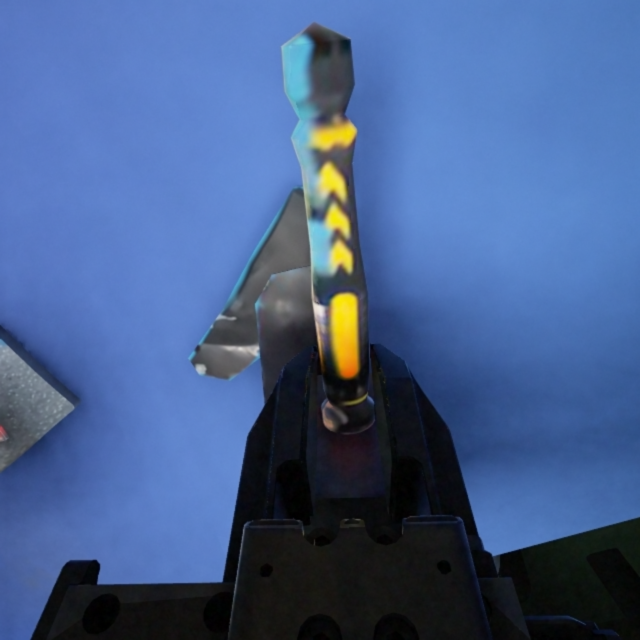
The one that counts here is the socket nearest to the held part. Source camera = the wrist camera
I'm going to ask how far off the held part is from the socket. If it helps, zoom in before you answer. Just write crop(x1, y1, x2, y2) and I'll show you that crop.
crop(190, 300, 520, 630)
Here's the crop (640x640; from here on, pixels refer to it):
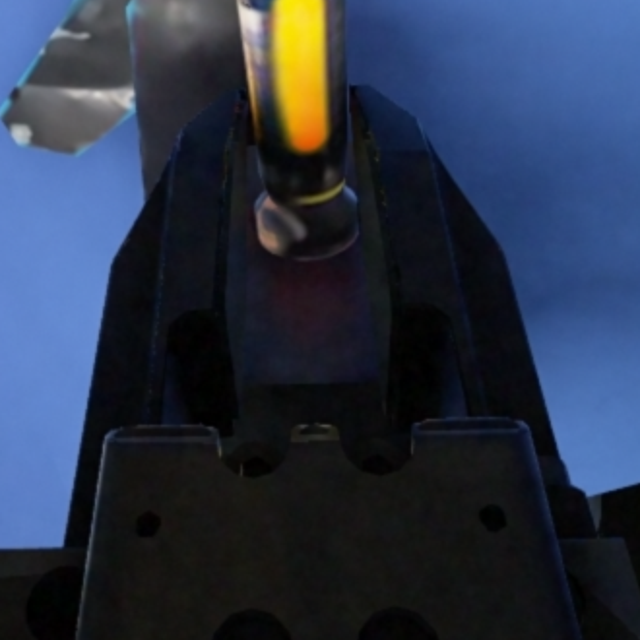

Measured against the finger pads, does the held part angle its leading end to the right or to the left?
right

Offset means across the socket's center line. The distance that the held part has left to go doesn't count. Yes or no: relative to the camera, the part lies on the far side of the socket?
No

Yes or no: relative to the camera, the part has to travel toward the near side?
No

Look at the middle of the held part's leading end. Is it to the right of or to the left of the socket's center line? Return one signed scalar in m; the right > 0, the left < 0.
0.0004

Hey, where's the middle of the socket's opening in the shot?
x=305, y=213

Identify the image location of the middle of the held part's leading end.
x=308, y=231

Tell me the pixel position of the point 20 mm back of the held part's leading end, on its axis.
x=301, y=153

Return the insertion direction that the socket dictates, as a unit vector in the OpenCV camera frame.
[0.08, 0.81, 0.58]

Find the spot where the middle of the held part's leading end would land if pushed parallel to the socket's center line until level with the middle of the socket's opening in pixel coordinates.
x=309, y=255

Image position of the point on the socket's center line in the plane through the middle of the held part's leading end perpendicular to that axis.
x=303, y=189
